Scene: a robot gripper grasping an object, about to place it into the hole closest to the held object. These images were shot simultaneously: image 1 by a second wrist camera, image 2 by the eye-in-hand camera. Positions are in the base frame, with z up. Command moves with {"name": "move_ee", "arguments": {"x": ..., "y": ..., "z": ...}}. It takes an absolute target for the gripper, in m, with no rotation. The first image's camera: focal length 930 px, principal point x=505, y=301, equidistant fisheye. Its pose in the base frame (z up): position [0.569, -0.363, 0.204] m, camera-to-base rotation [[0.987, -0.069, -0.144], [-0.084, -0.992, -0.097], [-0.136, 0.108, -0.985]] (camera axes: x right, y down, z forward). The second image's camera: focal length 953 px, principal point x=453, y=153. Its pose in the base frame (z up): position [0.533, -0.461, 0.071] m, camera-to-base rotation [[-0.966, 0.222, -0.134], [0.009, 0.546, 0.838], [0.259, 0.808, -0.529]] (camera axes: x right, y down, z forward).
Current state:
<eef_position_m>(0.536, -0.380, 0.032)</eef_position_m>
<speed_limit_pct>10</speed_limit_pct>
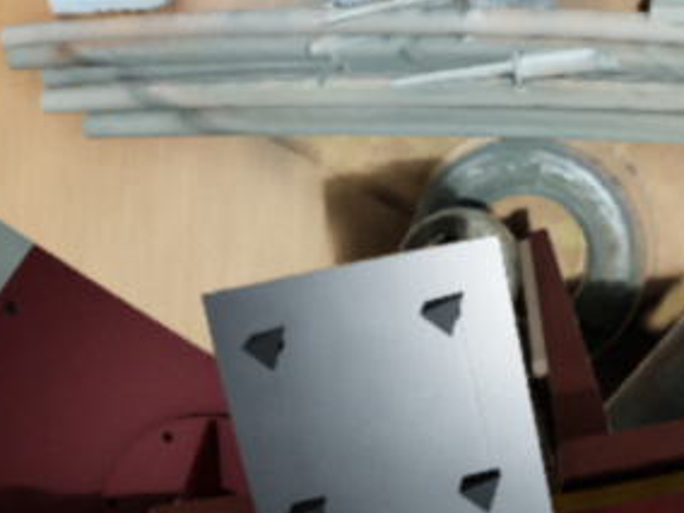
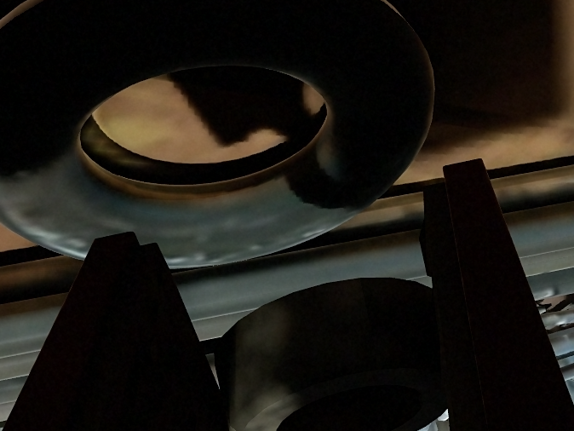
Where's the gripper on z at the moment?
0.032
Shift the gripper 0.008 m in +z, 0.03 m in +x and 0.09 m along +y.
{"name": "move_ee", "arguments": {"x": 0.566, "y": -0.290, "z": 0.040}}
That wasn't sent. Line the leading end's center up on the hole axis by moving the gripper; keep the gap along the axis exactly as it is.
{"name": "move_ee", "arguments": {"x": 0.545, "y": -0.380, "z": 0.032}}
